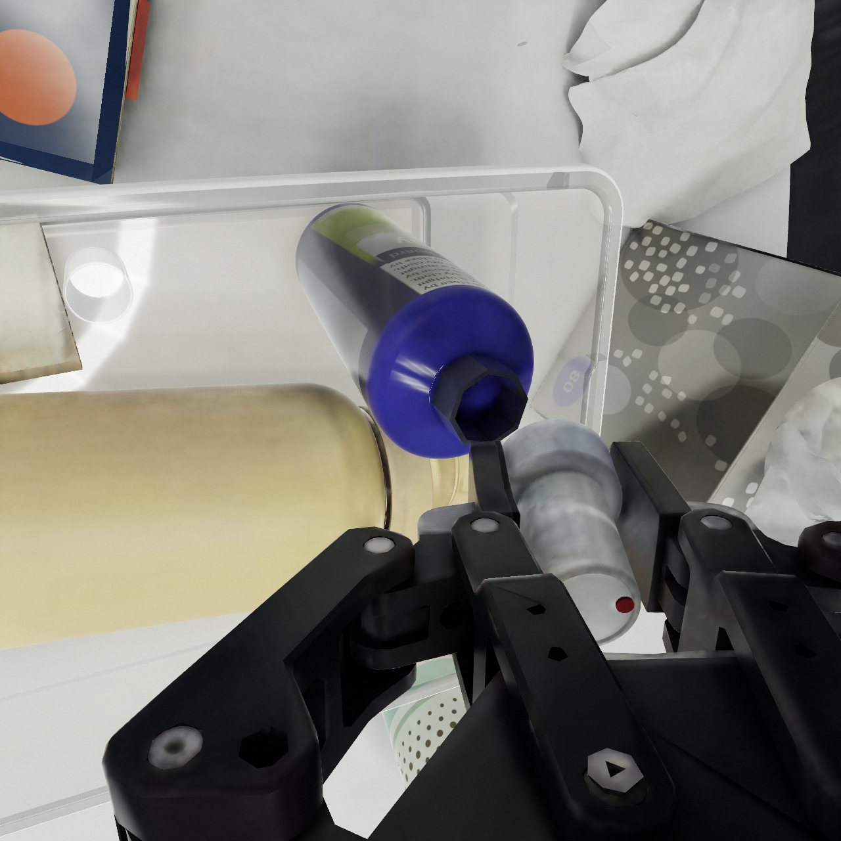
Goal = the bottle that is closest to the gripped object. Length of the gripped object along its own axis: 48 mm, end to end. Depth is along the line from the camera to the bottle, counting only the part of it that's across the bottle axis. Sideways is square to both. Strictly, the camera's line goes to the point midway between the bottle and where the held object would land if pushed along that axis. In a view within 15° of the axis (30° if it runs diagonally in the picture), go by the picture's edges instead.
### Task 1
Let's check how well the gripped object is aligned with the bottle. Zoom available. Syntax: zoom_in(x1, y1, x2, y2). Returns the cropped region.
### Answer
zoom_in(300, 200, 790, 690)
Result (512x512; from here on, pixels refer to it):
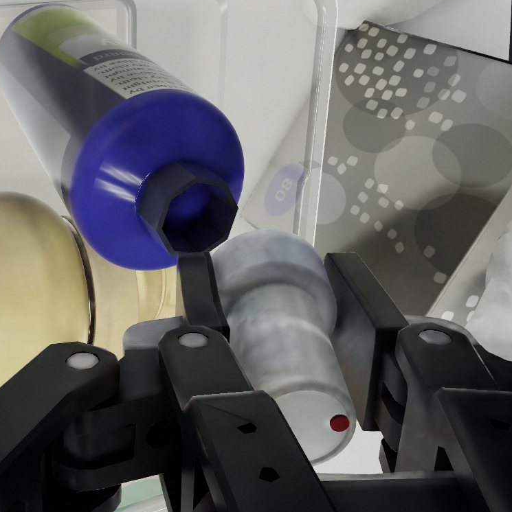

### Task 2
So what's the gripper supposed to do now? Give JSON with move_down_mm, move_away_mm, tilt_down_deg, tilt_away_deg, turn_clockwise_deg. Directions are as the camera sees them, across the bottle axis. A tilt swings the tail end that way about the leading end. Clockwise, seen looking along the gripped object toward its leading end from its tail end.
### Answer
{"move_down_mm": -1.7, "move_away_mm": -5.4, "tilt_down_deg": -16, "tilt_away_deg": 15, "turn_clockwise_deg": 0}

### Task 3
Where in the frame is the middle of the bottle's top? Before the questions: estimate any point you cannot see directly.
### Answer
[198, 219]

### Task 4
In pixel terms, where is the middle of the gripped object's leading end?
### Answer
[262, 283]

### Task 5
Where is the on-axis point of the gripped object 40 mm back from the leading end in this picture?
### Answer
[301, 398]

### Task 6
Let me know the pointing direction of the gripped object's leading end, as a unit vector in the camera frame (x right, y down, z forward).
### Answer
[-0.02, -0.45, 0.89]

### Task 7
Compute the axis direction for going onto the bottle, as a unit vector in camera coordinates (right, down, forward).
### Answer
[-0.38, -0.41, 0.83]

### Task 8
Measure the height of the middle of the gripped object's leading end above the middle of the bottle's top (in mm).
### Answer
26 mm

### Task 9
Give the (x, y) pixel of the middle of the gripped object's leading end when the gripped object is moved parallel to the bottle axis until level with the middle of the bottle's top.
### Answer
[206, 235]

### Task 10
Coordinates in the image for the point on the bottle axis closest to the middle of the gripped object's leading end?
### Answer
[253, 266]
